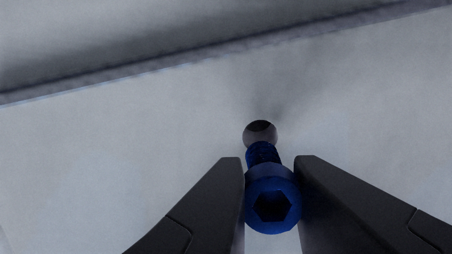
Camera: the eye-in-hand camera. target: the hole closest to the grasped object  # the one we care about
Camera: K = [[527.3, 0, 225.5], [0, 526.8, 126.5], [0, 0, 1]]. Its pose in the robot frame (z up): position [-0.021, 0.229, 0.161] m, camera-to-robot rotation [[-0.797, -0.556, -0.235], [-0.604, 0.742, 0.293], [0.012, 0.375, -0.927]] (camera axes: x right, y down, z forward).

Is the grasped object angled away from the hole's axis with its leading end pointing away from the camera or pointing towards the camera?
away

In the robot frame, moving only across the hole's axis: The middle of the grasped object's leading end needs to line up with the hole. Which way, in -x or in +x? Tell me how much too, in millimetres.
0.8 mm +x

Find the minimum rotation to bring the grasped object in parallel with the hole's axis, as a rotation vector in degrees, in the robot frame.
[-4, -3, 0]

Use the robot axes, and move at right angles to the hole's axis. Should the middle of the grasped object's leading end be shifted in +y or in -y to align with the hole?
-y
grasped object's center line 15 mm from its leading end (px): (266, 179)
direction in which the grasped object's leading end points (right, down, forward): [-0.01, -0.29, 0.96]
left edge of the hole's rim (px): (242, 139)
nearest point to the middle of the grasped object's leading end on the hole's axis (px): (262, 149)

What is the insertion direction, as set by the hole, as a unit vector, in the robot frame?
[0.00, 0.00, -1.00]
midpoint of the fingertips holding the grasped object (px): (260, 180)
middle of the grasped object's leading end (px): (261, 155)
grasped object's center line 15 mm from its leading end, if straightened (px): (266, 184)
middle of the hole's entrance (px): (260, 136)

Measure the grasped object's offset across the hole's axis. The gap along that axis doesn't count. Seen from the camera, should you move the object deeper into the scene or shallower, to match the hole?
Shallower

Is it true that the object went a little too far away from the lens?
Yes
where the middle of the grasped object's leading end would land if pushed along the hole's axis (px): (259, 142)

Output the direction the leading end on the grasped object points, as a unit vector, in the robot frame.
[-0.05, 0.07, -1.00]
